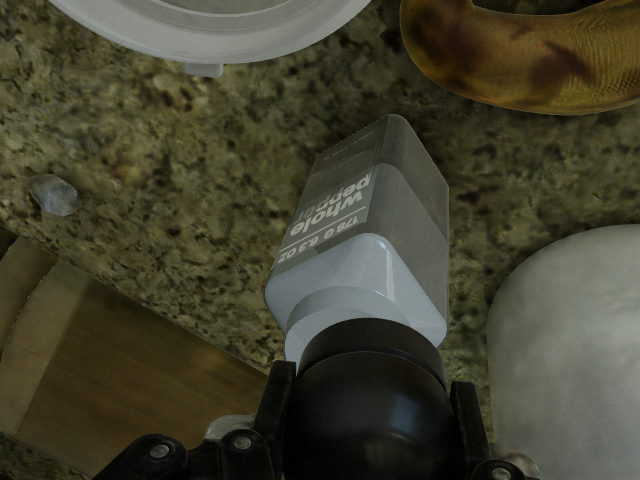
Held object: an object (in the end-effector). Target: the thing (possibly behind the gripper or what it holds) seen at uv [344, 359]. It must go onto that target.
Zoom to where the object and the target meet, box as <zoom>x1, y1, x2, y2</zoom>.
<zoom>270, 190, 560, 480</zoom>
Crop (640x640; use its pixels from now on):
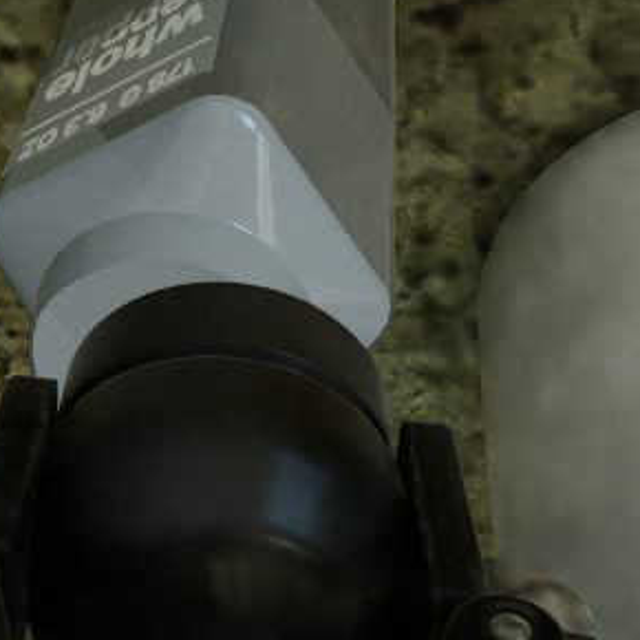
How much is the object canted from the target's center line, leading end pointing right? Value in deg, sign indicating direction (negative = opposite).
-3
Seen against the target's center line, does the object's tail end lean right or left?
right
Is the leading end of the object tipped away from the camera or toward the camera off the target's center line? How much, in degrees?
away, 1 degree
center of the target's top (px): (164, 373)
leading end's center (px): (224, 406)
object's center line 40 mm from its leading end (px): (212, 637)
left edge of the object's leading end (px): (63, 384)
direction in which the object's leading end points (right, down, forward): [0.10, -0.53, 0.84]
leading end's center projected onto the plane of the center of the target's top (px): (226, 385)
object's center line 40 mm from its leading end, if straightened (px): (192, 636)
